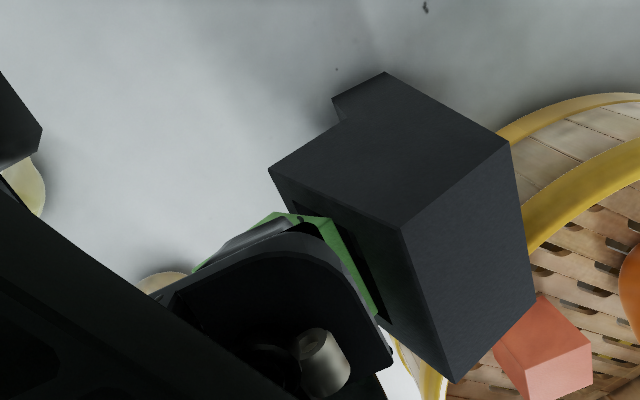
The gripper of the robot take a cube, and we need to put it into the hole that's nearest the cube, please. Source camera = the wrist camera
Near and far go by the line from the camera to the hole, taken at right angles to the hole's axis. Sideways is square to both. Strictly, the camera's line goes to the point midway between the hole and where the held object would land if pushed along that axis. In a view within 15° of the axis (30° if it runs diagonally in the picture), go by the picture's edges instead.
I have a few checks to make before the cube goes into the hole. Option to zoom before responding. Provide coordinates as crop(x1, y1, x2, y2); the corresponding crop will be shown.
crop(220, 130, 490, 400)
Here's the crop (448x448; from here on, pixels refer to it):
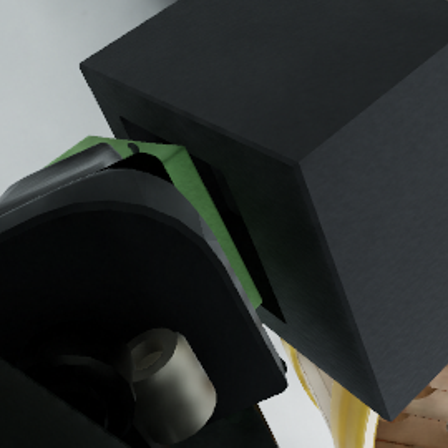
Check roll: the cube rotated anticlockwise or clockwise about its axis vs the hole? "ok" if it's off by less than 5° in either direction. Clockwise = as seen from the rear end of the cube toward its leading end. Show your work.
Across its leading end, its midline runs from (132, 137) to (210, 281)
Matched to the hole, that would run from (141, 139) to (201, 277)
So it's rolled about 10° anticlockwise
Answer: anticlockwise
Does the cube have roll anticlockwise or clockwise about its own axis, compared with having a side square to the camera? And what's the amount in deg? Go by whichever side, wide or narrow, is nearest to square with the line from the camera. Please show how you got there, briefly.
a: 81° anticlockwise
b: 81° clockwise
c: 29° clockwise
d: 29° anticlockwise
Across its leading end, its midline runs from (132, 137) to (210, 281)
Square to the camera, that would run from (115, 144) to (232, 282)
So it's rolled about 29° clockwise
Answer: c
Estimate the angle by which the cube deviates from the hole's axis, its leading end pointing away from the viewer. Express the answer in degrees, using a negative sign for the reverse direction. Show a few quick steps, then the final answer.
If it were straight, the cube would be seen about 76° from end-on
It's seen about 67° from end-on
Its rear end leans 76 - 67 = 9° toward the viewer, so its leading end points away from the viewer
Answer: 9
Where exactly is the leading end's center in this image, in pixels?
(173, 212)
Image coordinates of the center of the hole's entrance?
(199, 215)
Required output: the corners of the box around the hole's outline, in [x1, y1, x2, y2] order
[116, 113, 289, 327]
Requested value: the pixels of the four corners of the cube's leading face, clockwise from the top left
(88, 133), (186, 142), (268, 302), (162, 263)
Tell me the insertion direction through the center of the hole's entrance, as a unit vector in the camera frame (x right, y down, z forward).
[0.78, -0.54, 0.32]
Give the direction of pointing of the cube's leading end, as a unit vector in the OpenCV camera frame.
[0.70, -0.54, 0.46]
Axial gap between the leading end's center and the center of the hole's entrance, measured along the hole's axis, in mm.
3.8 mm
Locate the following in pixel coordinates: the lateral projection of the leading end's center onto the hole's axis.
(184, 227)
